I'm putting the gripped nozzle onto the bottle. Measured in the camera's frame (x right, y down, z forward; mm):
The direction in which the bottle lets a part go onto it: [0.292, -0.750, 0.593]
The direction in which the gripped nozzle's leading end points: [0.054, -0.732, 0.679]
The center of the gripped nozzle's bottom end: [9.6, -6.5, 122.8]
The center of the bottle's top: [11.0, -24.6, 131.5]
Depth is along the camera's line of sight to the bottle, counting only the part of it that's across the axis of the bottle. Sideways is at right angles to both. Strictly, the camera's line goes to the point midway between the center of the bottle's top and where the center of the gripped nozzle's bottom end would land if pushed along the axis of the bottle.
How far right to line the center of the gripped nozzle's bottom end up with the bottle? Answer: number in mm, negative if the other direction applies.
-5.1

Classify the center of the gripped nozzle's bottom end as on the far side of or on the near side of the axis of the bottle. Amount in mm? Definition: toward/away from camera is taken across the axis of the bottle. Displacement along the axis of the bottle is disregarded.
Far side, 3.6 mm

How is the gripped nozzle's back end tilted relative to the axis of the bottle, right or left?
Right

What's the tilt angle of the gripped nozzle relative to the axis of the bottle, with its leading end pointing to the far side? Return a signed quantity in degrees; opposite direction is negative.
7
